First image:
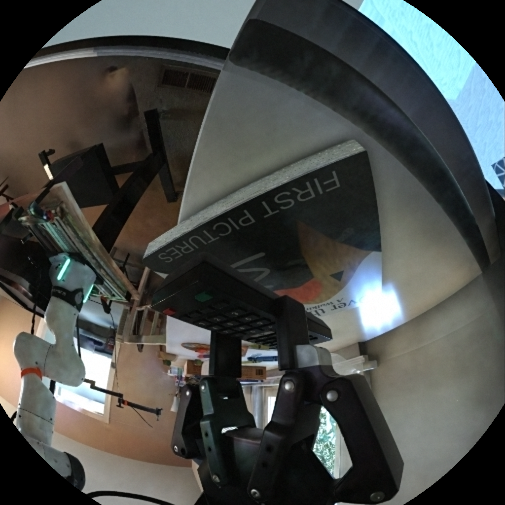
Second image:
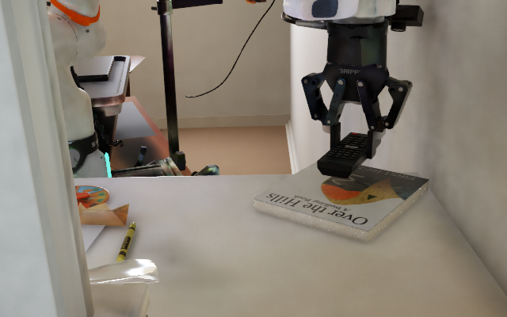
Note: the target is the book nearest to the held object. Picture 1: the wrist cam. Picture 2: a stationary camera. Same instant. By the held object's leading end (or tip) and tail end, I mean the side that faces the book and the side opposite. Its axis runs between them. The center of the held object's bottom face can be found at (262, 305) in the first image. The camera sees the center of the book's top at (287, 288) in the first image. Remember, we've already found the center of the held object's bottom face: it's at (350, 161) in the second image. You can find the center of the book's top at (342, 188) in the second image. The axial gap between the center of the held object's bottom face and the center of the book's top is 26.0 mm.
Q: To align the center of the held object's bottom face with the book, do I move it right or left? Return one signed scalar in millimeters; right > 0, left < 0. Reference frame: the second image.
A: -8.7
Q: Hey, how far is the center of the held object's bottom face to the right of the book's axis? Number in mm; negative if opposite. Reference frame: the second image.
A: 8.7
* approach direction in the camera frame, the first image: [0.01, -0.78, 0.63]
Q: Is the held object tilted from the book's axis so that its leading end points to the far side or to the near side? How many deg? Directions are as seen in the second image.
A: far side, 1 deg
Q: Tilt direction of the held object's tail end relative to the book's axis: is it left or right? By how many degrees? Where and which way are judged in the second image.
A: 0 deg
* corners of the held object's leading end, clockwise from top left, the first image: (164, 275), (204, 247), (323, 319), (288, 330)
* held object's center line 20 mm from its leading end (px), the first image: (263, 334)
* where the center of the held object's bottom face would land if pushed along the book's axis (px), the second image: (349, 179)
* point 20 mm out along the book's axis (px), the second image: (343, 173)
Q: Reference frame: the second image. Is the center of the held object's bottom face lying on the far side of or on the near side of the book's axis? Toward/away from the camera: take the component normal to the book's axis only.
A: far side
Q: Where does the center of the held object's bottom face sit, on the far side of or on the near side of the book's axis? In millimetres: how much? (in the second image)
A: far side, 31.4 mm
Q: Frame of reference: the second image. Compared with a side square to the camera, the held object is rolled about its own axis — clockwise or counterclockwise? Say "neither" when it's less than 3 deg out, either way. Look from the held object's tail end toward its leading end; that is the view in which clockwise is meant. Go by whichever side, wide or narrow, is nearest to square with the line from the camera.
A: clockwise
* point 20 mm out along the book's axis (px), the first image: (289, 310)
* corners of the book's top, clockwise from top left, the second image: (250, 197), (324, 157), (429, 179), (368, 231)
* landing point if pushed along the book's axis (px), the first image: (261, 272)
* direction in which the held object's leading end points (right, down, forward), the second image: [0.02, 0.94, 0.35]
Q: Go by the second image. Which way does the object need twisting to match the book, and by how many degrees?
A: Clockwise, 9°
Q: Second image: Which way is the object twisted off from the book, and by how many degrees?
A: Counterclockwise, 9°
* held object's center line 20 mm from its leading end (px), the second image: (351, 146)
